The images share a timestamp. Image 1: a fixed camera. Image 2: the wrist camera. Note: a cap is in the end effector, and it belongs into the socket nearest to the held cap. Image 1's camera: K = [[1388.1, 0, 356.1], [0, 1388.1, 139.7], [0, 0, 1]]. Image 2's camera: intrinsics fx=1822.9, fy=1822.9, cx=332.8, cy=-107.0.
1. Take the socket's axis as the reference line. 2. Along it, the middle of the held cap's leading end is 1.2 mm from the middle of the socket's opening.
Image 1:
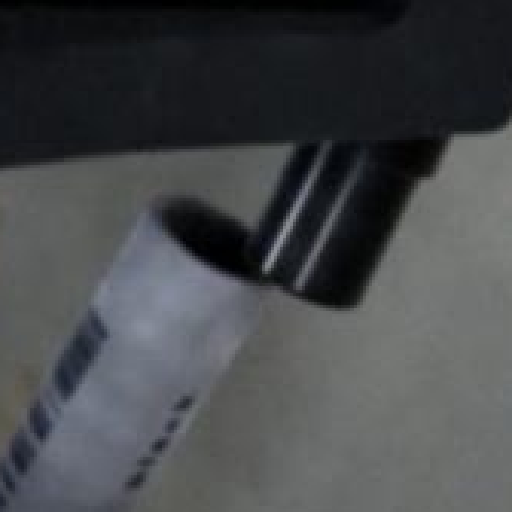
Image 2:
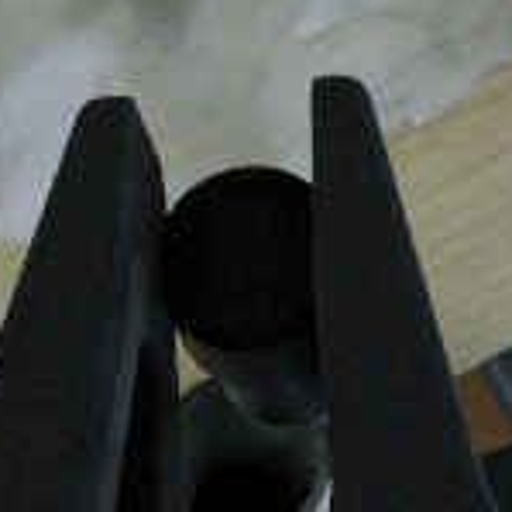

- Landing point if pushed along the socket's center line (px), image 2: (291, 360)
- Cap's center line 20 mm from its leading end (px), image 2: (255, 271)
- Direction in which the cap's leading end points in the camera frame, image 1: [-0.42, 0.89, 0.18]
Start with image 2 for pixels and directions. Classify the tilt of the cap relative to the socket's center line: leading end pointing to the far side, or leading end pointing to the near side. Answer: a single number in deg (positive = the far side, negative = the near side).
+4
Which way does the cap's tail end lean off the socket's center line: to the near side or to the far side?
Near side
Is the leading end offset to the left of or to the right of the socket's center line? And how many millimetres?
Right, 4 mm
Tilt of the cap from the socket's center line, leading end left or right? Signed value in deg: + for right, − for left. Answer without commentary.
+8
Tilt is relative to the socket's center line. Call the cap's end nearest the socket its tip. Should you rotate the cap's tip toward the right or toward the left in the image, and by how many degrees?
Toward the left, 8°
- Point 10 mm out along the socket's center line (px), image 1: (271, 150)
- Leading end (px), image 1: (301, 280)
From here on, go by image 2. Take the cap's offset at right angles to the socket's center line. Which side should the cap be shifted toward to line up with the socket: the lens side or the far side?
the lens side
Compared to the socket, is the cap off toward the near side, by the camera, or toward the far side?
Toward the far side, 8 mm.
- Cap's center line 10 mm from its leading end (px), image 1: (346, 184)
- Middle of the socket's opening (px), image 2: (242, 456)
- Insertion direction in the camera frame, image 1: [-0.52, 0.81, 0.28]
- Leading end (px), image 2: (291, 354)
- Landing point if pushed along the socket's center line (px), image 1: (294, 290)
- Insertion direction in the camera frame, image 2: [-0.03, 0.58, 0.81]
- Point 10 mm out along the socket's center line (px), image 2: (240, 411)
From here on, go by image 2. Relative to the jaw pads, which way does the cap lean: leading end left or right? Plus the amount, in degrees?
Right, 1°
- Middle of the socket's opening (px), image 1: (218, 237)
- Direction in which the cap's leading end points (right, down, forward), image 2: [0.11, 0.51, 0.85]
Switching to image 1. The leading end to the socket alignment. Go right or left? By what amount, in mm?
Left, 9 mm
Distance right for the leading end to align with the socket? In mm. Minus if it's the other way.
-9
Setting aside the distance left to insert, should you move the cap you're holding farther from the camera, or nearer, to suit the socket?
Farther
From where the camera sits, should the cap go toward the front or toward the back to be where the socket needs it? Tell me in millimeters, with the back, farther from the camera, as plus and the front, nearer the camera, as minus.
+1 mm
